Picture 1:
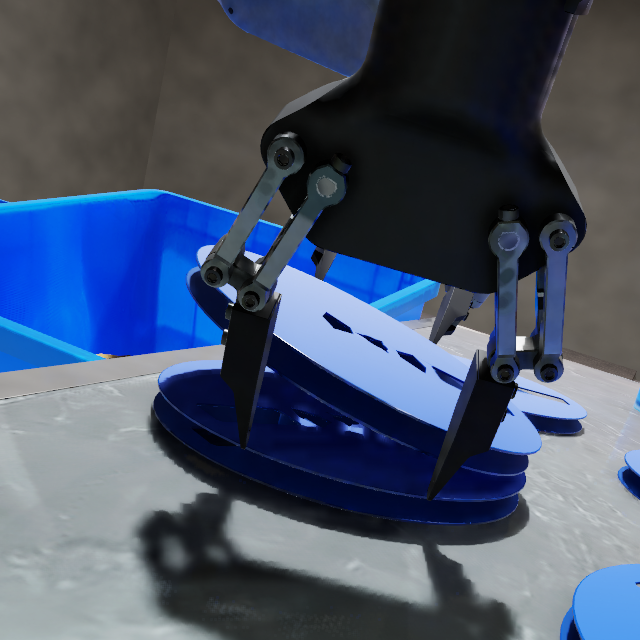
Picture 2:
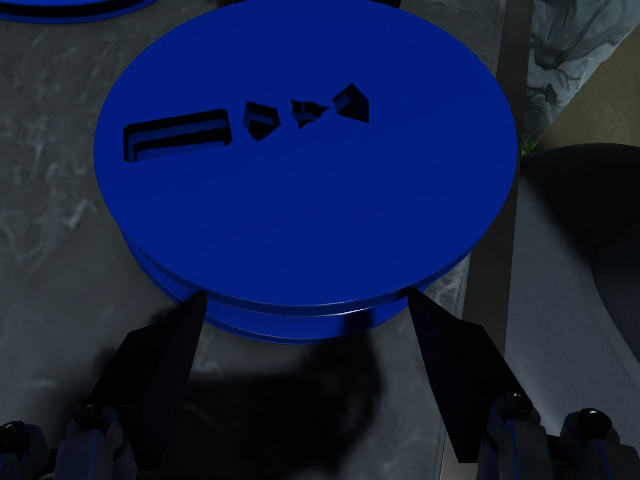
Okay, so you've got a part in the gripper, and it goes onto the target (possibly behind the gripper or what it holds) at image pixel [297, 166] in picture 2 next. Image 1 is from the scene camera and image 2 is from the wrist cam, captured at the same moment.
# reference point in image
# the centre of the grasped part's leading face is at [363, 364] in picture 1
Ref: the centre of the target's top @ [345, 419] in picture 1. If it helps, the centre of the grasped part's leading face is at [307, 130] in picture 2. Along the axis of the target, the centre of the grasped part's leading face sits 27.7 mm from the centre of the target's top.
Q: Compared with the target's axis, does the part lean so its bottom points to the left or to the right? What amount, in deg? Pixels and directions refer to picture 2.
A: right, 14°
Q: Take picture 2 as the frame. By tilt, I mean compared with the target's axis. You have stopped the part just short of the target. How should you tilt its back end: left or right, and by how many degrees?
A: Right, 14°
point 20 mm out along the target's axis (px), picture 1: [357, 379]
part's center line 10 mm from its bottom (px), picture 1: [373, 345]
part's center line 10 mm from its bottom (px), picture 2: [306, 114]
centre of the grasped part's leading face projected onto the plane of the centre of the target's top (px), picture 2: [296, 166]
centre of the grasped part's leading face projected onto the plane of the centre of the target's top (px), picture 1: [347, 419]
